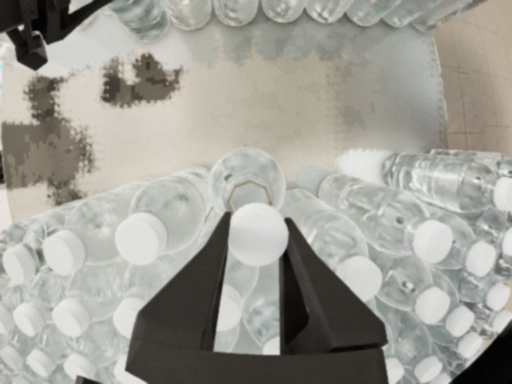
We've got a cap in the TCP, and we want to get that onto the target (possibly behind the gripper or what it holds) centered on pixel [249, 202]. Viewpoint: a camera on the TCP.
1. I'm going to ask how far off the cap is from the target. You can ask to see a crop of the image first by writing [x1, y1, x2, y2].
[180, 130, 340, 290]
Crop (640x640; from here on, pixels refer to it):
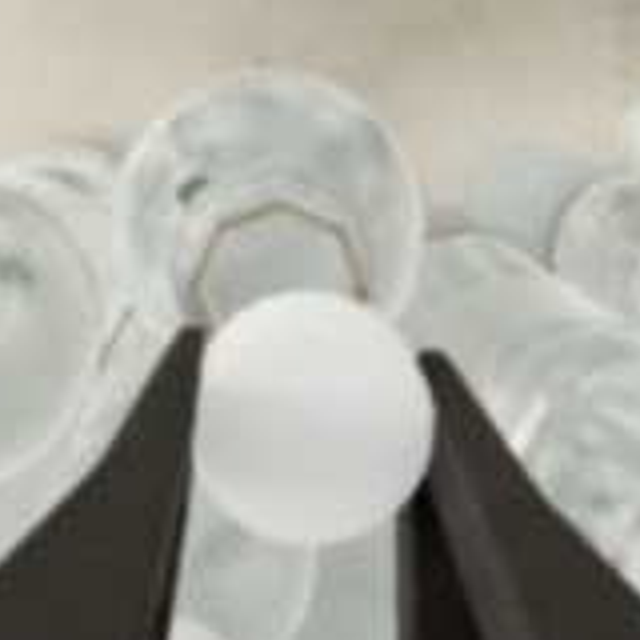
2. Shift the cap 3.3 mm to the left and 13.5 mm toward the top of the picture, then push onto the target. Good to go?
No. Tilt the cap's back end 2.0° toward the bottom of the picture, pivoting on its leading end. Then make that move, and guide it straight on.
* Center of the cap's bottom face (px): (305, 401)
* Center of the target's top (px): (278, 290)
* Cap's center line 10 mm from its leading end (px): (312, 424)
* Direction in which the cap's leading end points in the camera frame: [-0.07, -0.13, 0.99]
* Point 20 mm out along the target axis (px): (284, 327)
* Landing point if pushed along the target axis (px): (303, 390)
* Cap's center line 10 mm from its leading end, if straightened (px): (311, 427)
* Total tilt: 2.1°
